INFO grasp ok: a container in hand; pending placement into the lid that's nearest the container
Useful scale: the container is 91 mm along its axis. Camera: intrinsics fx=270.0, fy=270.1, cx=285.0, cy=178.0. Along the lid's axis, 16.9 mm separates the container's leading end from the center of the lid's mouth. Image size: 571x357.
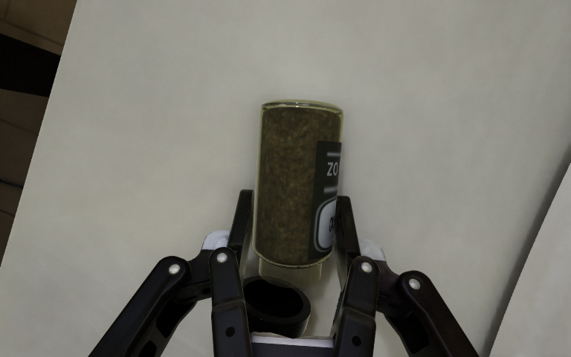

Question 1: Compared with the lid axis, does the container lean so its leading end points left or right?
right
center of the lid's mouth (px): (273, 296)
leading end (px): (289, 271)
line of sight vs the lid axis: 59°
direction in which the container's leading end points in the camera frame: [-0.07, 0.99, 0.13]
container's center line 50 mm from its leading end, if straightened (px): (313, 186)
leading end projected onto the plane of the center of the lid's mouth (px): (282, 299)
